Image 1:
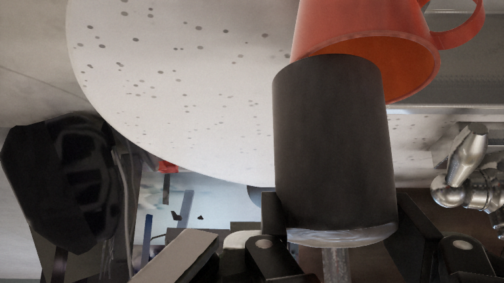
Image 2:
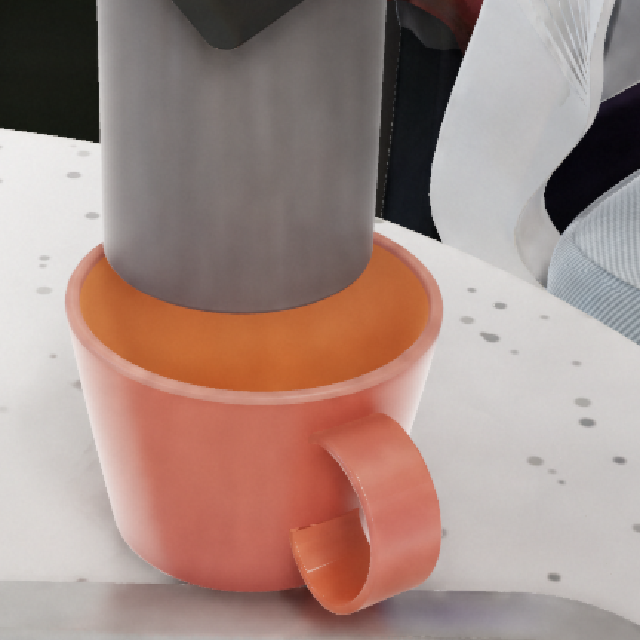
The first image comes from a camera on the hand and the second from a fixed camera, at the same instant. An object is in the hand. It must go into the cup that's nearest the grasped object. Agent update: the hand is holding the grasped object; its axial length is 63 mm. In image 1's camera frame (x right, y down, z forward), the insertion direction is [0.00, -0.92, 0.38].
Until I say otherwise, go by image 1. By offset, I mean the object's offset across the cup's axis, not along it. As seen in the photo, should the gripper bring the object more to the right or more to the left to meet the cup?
It should bring it more to the right.
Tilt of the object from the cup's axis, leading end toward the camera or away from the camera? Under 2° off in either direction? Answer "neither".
neither
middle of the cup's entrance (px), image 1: (361,77)
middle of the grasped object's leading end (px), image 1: (325,82)
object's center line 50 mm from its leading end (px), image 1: (335,204)
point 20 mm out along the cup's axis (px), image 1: (366,123)
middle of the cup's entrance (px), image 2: (256,292)
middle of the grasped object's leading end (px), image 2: (238,245)
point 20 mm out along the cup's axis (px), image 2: (260,176)
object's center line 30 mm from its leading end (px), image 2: (241,74)
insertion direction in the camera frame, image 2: [-0.06, 0.86, 0.51]
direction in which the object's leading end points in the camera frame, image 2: [-0.05, 0.85, 0.52]
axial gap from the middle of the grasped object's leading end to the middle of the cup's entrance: 0.5 mm
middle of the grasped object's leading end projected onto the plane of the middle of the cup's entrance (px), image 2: (238,248)
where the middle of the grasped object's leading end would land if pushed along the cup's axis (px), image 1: (325,81)
